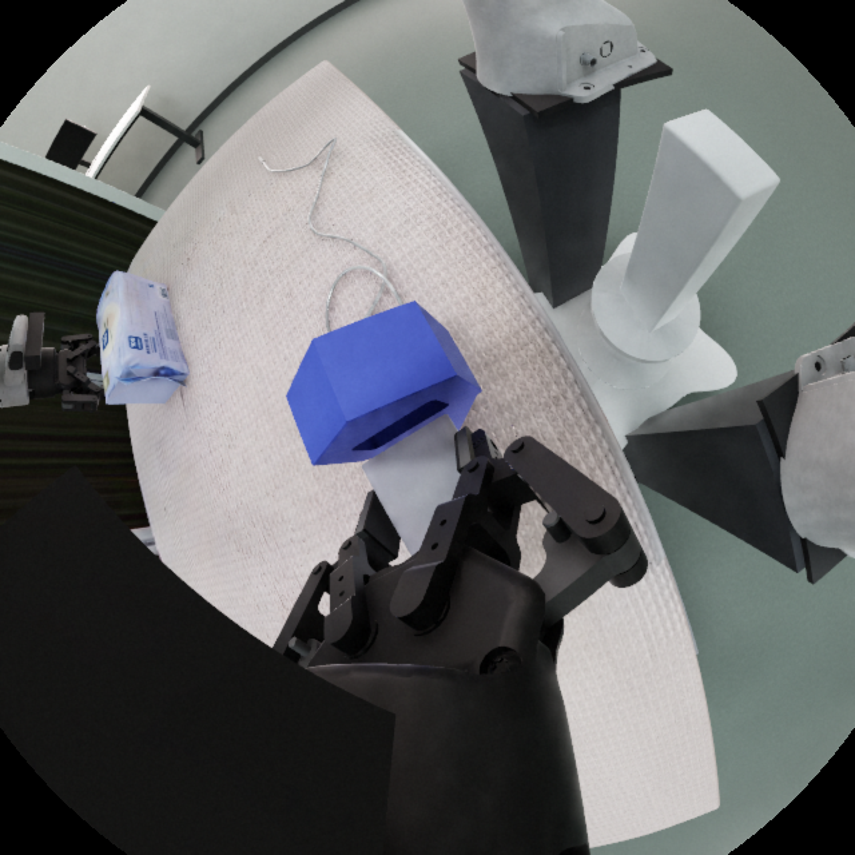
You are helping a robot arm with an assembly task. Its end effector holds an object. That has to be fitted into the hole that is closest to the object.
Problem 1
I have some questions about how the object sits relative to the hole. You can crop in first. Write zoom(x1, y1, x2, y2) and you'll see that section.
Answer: zoom(310, 380, 510, 580)
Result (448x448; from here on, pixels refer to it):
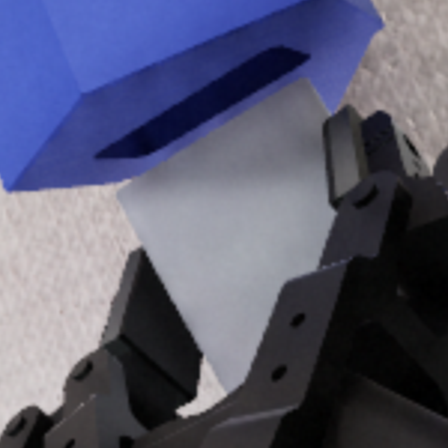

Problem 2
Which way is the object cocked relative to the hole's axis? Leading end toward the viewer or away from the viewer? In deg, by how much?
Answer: Away, 3°

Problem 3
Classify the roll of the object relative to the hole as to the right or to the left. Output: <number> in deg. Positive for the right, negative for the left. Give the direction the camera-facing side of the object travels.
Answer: 16

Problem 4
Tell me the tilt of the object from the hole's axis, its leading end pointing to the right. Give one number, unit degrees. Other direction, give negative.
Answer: -4

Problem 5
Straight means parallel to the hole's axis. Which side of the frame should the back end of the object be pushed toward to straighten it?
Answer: Left

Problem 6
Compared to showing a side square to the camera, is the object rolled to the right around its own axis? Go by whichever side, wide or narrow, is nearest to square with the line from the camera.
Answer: No

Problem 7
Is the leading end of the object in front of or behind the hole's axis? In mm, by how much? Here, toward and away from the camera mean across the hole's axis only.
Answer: Can't tell exactly from this view: probably between 2 mm in front and 11 mm behind. I'd look again from closer, or from another side.
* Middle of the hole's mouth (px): (202, 107)
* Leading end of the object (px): (219, 145)
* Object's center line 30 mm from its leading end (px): (286, 259)
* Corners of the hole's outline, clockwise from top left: (85, 160), (274, 43), (315, 56), (146, 157)
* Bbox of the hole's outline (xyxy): [85, 43, 315, 160]
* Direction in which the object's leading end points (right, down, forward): [-0.50, -0.83, 0.25]
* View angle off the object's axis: 76°

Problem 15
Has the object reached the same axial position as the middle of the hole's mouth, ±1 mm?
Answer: No
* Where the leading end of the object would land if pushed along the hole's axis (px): (202, 111)
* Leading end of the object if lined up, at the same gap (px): (219, 141)
